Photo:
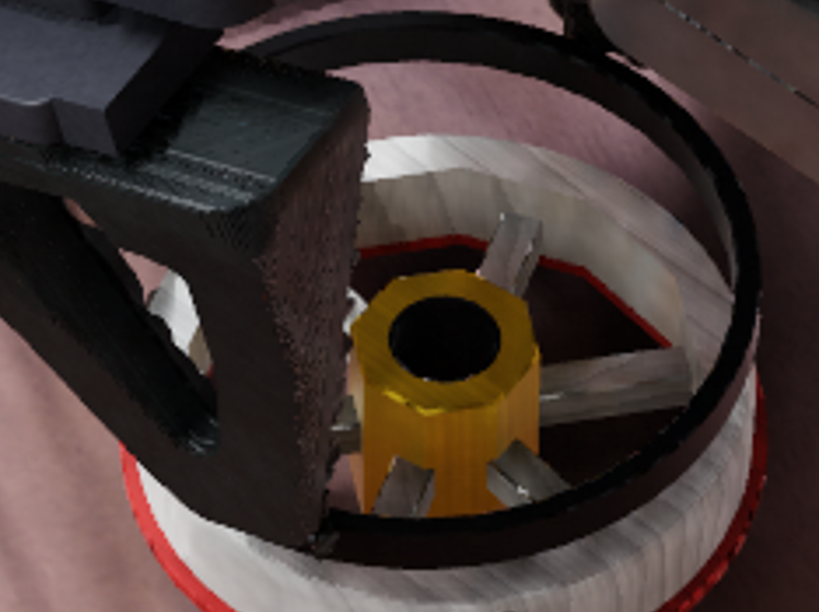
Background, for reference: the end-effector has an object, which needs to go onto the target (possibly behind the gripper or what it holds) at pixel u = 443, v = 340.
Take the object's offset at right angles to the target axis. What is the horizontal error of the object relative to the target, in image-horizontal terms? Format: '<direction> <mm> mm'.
left 3 mm
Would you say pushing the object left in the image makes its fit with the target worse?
Yes
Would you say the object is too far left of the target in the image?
Yes
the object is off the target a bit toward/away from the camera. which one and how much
away, 4 mm
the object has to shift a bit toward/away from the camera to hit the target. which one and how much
toward, 4 mm
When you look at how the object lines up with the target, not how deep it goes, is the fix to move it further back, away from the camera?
No
